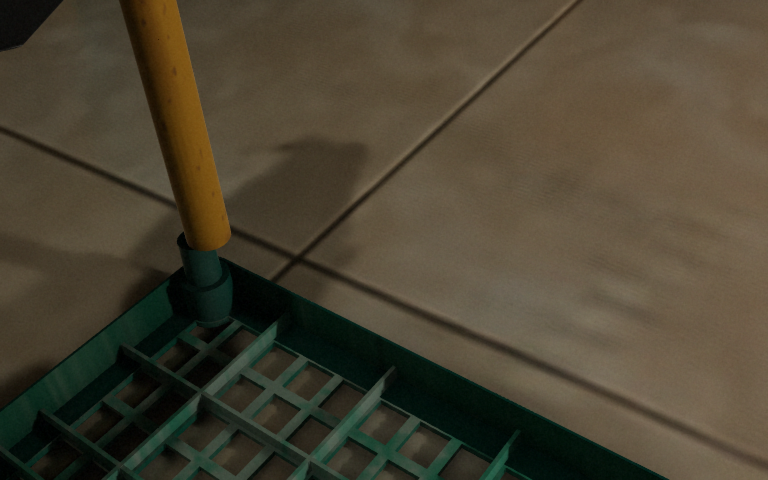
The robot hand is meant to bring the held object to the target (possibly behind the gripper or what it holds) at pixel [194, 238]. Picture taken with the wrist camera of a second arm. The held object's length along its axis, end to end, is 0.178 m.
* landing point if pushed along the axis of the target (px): [210, 241]
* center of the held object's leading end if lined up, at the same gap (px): [193, 234]
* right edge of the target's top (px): [211, 233]

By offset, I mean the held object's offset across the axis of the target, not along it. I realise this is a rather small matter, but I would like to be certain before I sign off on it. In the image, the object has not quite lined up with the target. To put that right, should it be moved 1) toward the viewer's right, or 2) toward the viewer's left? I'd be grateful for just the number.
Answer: 2

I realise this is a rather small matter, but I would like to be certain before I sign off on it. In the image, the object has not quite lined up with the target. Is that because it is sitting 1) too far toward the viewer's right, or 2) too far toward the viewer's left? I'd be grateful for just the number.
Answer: 1

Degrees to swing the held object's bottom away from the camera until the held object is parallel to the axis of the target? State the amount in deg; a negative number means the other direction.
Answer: 0
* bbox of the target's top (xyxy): [176, 227, 211, 250]
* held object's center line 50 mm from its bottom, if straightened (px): [183, 142]
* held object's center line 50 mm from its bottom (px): [184, 142]
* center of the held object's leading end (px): [208, 236]
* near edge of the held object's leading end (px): [212, 250]

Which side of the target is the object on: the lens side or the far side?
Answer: the lens side
